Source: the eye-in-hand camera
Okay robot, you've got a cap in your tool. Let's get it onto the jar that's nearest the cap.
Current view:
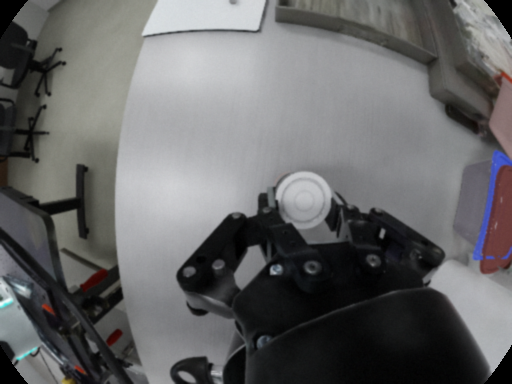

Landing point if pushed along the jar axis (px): x=299, y=196
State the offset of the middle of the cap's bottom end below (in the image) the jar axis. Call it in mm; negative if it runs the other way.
-0.2
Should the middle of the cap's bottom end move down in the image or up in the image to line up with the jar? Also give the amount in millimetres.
Down, 0.2 mm
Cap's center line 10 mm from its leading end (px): x=303, y=200
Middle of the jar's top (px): x=298, y=196
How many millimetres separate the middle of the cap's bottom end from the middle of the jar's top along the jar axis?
Can't tell exactly from nearly end-on: roughly 0 to 17 mm. A side view would settle it.
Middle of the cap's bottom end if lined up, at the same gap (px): x=300, y=198
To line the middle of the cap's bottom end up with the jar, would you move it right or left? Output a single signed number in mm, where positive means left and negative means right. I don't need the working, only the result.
0.2
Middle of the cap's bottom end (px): x=300, y=198
